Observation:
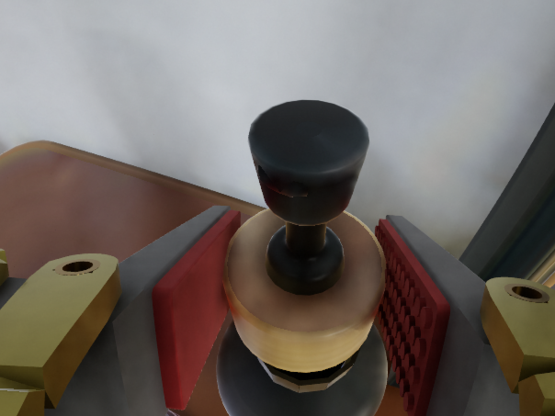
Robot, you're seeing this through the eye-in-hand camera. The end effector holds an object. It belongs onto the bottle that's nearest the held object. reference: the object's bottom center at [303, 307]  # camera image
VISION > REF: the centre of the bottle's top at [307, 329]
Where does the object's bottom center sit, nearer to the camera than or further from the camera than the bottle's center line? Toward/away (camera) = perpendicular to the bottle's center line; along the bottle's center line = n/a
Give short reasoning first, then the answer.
Bottom at [303, 307], bottle at [307, 329]
Gap along the axis ≈ 6.4 mm
Pushed straight on, it lands at [302, 314]
Its miss has a component of 13.9 px further from the camera
Scale that way ≈ 3.43 px/mm
Offset = 13.9 / 3.43 = 4.1 mm
Final answer: Further
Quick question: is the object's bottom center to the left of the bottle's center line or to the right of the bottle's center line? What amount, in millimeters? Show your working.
Bottom at [303, 307], bottle at [307, 329]
Gap along the axis ≈ 6.4 mm
Pushed straight on, it lands at [302, 314]
Its miss has a component of 7.0 px to the left
Scale that way ≈ 3.58 px/mm
Offset = 7.0 / 3.58 = 2.0 mm
Final answer: 2.0 mm left
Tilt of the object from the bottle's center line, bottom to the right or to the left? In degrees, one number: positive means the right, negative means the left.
2
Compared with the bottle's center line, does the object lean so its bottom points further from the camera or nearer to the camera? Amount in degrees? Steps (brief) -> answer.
Bottom at [303, 307]
50 mm back along its center line: [307, 166]
If it were straight, that would be at [312, 207]
The difference has a component of 43.3 px further from the camera
At about 5.06 px/mm, that's 43.3 / 5.06 = 8.6 mm
Its tail end leans asin(8.6 / 50) = 10° that way, so its bottom points nearer to the camera
Final answer: 10° nearer
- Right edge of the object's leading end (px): [372, 314]
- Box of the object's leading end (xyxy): [234, 251, 372, 374]
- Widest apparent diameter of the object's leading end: 139 px
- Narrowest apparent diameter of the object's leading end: 122 px
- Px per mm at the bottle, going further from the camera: 3.5
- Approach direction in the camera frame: [-0.03, 0.40, 0.92]
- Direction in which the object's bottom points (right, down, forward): [-0.02, 0.55, 0.83]
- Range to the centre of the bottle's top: 11.4 cm
